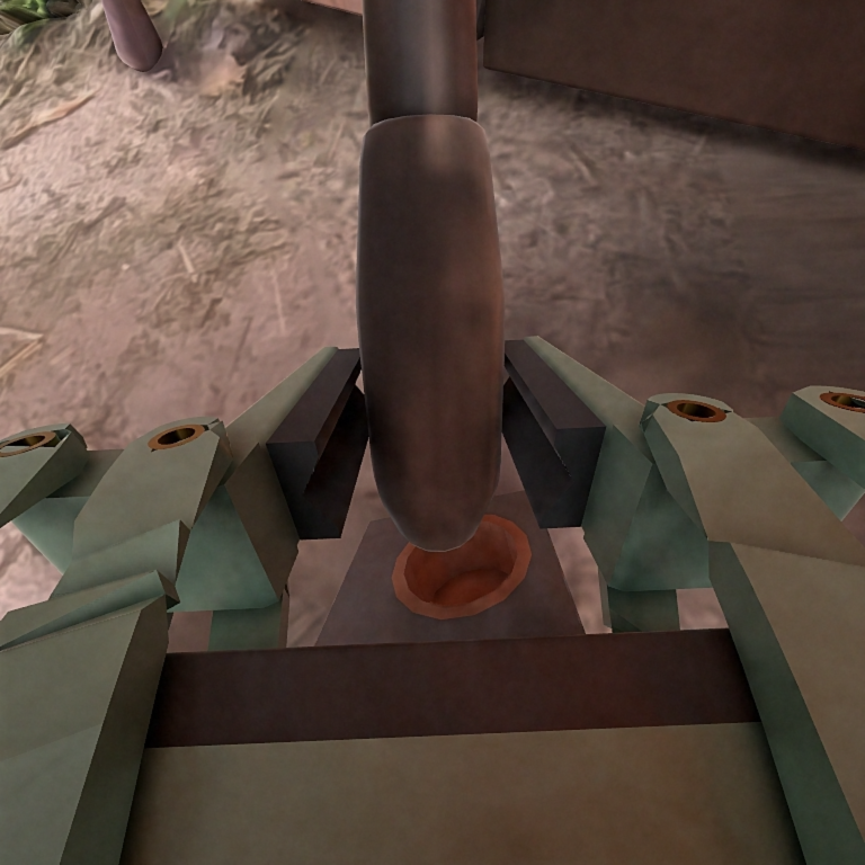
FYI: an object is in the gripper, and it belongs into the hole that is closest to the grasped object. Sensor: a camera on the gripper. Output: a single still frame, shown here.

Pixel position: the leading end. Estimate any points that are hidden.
(438, 521)
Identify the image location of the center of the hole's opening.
(459, 556)
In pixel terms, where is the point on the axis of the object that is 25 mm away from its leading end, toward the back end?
(436, 465)
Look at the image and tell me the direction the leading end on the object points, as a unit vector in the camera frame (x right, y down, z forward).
[0.04, 0.84, 0.55]
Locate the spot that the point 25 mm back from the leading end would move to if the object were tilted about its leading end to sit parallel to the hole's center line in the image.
(417, 458)
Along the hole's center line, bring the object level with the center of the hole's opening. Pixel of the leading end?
(450, 557)
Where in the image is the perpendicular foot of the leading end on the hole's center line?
(446, 519)
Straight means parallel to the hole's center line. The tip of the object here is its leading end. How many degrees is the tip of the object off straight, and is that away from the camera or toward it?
16°, away from the camera
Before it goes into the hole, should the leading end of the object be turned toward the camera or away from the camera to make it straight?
toward
